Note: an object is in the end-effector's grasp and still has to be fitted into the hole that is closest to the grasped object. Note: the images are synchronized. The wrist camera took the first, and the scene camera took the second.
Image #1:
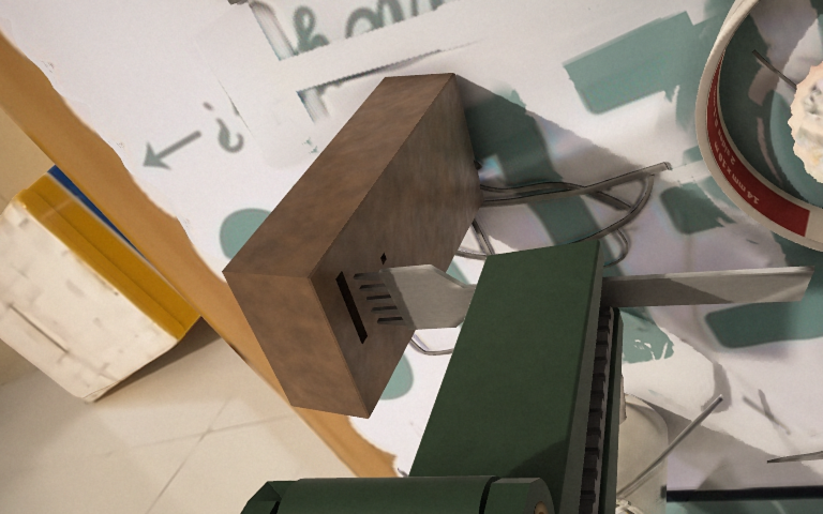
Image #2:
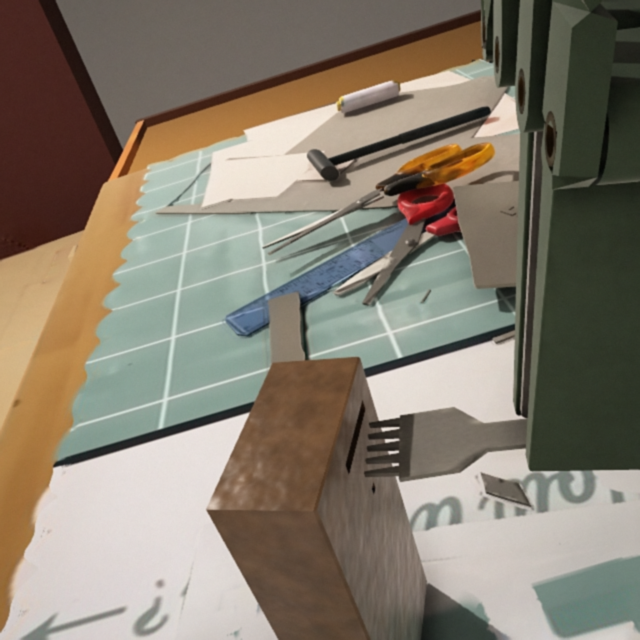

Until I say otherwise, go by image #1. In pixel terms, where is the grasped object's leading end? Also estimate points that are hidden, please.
[365, 299]
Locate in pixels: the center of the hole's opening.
[352, 308]
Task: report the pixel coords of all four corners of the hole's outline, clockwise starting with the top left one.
[341, 270], [367, 335], [362, 345], [335, 279]
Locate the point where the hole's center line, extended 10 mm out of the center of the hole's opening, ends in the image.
[389, 312]
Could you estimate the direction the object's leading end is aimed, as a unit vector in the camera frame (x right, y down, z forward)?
[-0.86, 0.06, 0.51]
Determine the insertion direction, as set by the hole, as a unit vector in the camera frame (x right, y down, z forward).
[-0.90, -0.05, 0.44]
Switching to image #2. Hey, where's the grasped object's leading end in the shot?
[365, 449]
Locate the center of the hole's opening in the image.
[356, 435]
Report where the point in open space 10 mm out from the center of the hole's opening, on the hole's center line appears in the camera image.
[398, 434]
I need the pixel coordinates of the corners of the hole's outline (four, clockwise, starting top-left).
[362, 399], [365, 409], [349, 475], [345, 465]
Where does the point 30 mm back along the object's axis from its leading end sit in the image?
[497, 435]
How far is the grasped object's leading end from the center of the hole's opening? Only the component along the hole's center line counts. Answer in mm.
1.5 mm
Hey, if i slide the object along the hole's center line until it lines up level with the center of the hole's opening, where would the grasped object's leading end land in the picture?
[359, 449]
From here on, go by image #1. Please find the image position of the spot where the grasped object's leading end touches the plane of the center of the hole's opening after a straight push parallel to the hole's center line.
[360, 299]
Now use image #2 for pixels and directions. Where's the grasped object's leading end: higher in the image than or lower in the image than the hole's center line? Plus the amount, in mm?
Lower, 3.2 mm
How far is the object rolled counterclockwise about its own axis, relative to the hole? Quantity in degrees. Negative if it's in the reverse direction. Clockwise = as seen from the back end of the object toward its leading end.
3
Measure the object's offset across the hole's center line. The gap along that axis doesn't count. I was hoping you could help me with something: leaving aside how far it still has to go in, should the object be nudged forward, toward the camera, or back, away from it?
forward
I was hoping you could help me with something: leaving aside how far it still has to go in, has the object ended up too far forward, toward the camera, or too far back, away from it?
back
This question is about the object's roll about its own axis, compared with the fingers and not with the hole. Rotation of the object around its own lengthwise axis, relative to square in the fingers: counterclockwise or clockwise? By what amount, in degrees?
Counterclockwise, 3 degrees
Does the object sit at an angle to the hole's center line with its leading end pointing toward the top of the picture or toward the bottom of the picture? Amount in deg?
Down, 5 degrees
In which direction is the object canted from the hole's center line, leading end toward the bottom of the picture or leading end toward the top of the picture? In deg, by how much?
Down, 5 degrees
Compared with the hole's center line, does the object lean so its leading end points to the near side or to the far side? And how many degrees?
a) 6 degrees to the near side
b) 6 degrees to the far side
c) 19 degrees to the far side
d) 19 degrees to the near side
a
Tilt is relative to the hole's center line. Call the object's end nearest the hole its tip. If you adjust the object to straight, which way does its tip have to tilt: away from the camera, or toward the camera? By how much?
Away from the camera, 6 degrees
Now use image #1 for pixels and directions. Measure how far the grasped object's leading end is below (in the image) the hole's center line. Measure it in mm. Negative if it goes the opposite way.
-2.5
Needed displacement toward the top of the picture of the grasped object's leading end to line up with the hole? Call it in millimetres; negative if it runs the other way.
-2.5
